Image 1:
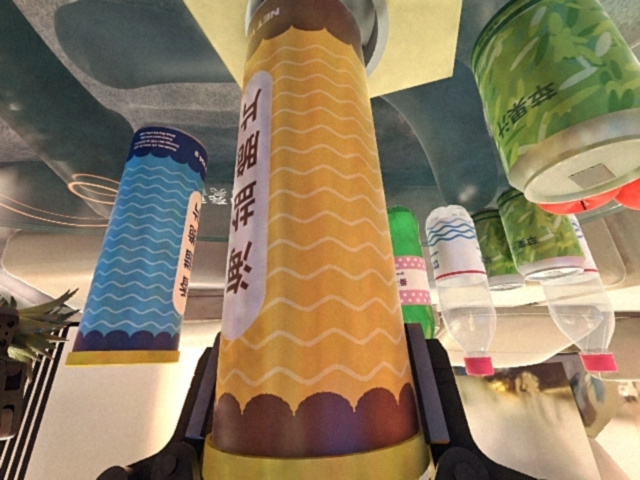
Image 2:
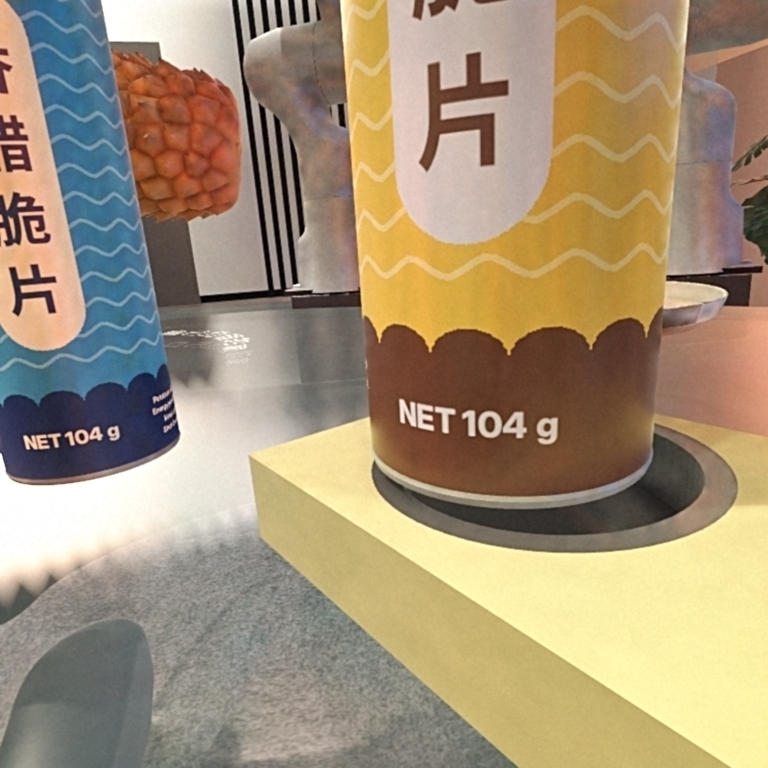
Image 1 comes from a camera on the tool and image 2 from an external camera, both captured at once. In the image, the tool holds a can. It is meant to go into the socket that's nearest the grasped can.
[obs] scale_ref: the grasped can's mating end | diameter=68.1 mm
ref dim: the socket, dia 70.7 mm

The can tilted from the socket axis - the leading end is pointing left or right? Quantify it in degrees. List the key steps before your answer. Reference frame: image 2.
Leading end at [504, 443]
50 mm back along its center line: [504, 240]
If it were straight, that would be at [501, 240]
The difference has a component of 4.0 px right
At about 4.46 px/mm, that's 4.0 / 4.46 = 0.9 mm
Its rear end leans asin(0.9 / 50) = 1° that way, so its leading end points left
Final answer: 1° left
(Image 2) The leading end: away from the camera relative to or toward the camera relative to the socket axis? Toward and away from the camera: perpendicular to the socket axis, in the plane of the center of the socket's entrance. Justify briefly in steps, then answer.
Image 2: leading end at [504, 443], socket at [539, 458]
Image 1: leading end at [304, 52], socket at [317, 41]
Let g be the gap along the axis, d the offset away from image 2's camera, and s the offset to the right in image 2
s ≈ -8.4 mm
In image 2 it looks 3.5 mm out along the axis: 0.92 g + 0.39 d + 0.01 s = 3.5
In image 1 it looks -7.9 mm across the axis (right is positive): -0.82 d + 0.57 s = -7.9
Solving: g = 2.3 mm, d = 3.8 mm
Final answer: away
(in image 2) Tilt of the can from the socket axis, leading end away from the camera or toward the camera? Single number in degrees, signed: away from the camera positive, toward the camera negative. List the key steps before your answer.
If it were straight, the can would be seen about 68° from end-on
It's seen about 68° from end-on
Its rear end leans 68 - 68 = 0°
Final answer: 0
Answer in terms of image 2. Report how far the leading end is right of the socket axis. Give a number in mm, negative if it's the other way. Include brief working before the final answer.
Leading end at [504, 443], socket at [539, 458]
Gap along the axis ≈ 2.3 mm
Pushed straight in, it lands at [504, 451]
Its miss has a component of 34.6 px left
Scale that way ≈ 4.12 px/mm
Offset = 34.6 / 4.12 = 8.4 mm
Final answer: -8.4
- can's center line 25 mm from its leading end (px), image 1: [305, 81]
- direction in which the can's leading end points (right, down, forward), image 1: [-0.04, -0.92, 0.39]
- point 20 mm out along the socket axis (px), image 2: [539, 380]
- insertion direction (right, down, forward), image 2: [0.07, 0.96, 0.26]
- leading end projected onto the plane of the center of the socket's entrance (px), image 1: [304, 50]
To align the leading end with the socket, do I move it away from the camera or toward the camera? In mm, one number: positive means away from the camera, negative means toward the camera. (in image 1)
-5.0
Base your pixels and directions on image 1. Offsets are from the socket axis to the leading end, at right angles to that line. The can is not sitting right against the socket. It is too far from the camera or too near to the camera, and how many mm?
Too far from the camera, by 5.0 mm.
